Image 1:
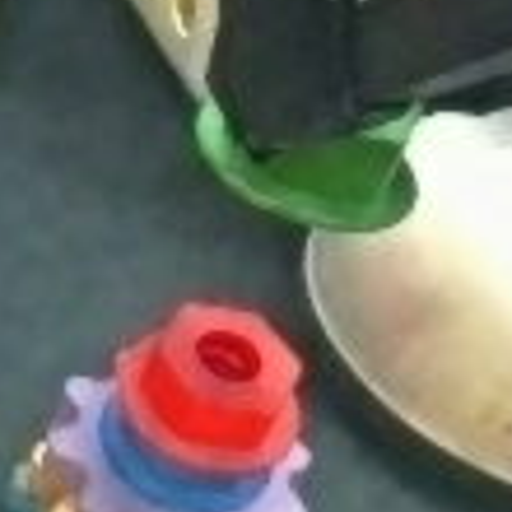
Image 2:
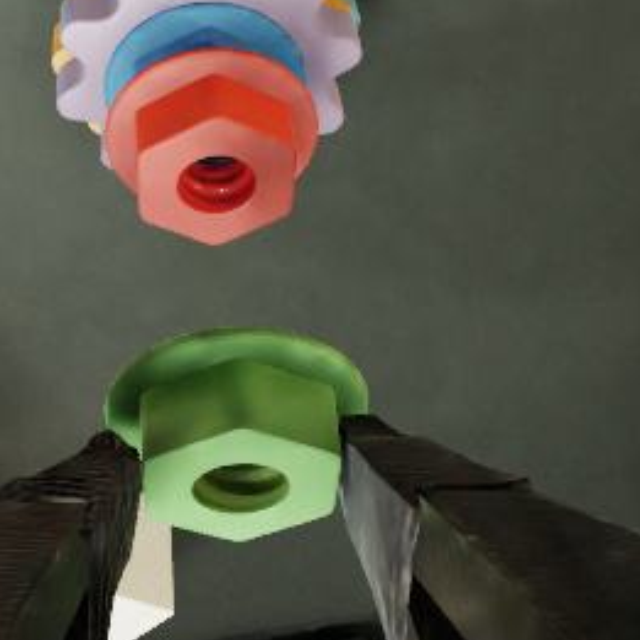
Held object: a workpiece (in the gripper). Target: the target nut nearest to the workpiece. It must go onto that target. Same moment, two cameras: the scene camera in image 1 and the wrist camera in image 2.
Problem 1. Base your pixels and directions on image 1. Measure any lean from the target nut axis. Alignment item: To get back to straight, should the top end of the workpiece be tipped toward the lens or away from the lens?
The top end should be tipped 2° toward the lens.
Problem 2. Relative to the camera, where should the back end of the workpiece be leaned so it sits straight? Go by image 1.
Toward the camera
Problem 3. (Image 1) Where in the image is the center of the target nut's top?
(230, 354)
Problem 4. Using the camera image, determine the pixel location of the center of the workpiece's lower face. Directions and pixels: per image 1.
(304, 164)
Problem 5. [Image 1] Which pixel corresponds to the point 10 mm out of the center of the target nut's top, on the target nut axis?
(248, 312)
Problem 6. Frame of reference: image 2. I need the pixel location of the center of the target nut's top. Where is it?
(216, 186)
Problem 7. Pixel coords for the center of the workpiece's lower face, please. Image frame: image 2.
(235, 402)
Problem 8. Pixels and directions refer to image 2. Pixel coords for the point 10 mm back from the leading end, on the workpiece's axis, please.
(239, 468)
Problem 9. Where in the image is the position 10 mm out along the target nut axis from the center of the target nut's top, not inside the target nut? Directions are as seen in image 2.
(220, 233)
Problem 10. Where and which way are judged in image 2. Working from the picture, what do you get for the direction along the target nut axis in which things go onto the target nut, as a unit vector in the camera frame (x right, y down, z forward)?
[-0.05, -0.72, 0.69]
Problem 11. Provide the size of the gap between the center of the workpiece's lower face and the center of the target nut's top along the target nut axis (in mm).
39.0 mm
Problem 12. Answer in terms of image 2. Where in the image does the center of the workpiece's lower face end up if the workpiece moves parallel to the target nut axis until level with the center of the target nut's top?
(216, 194)
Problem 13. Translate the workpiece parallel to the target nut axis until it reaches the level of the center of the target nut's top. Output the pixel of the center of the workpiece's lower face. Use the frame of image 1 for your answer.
(224, 347)
